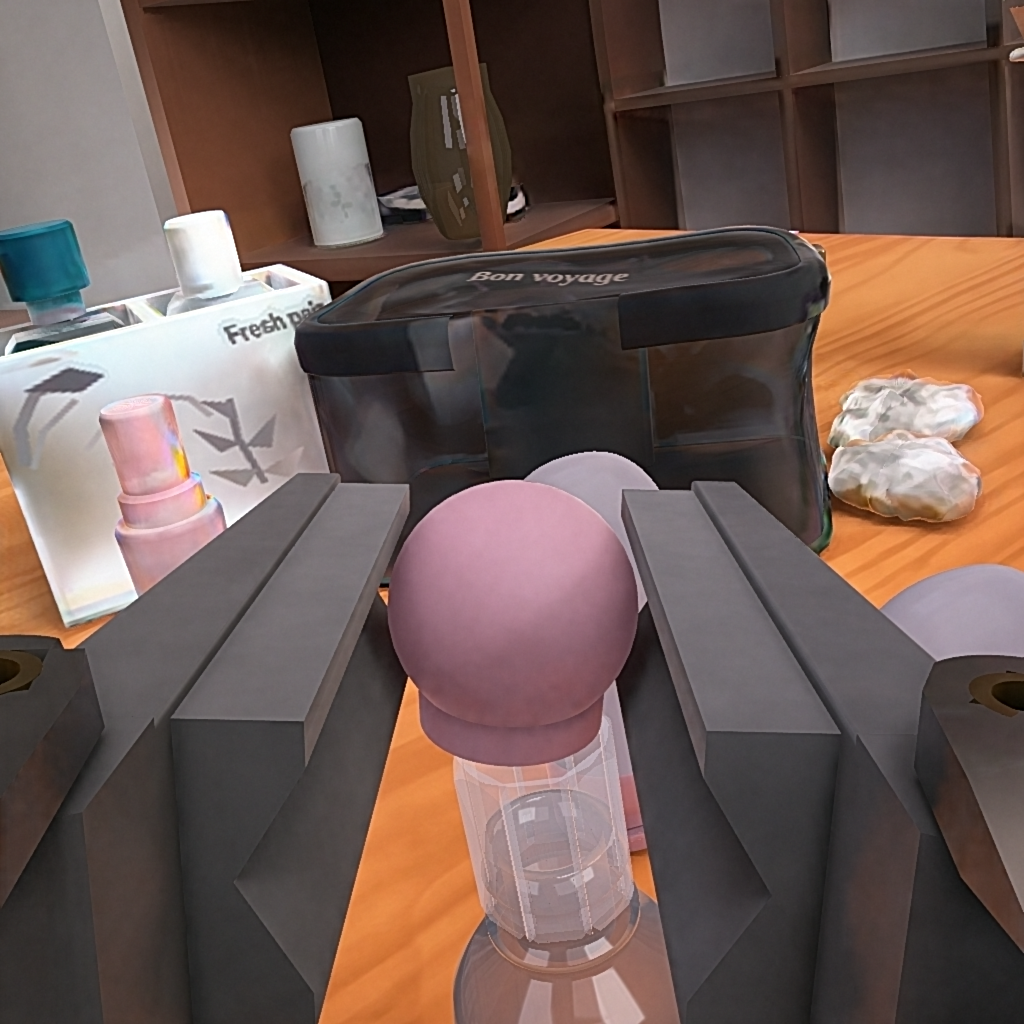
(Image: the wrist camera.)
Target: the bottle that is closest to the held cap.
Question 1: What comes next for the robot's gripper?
Swing the held cap's back end 10° left and 2° closer to the camera, pivoting on its bottom. Shift the held cap 1.8 mm right and 2.4 mm farther from the camera. Then guide it straight on.
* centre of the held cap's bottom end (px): [510, 716]
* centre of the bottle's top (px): [531, 738]
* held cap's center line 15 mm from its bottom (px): [513, 587]
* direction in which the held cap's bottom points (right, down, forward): [-0.02, 0.94, 0.34]
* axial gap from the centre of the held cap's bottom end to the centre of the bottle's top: 4.8 mm
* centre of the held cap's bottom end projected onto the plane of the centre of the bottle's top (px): [517, 754]
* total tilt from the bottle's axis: 10°
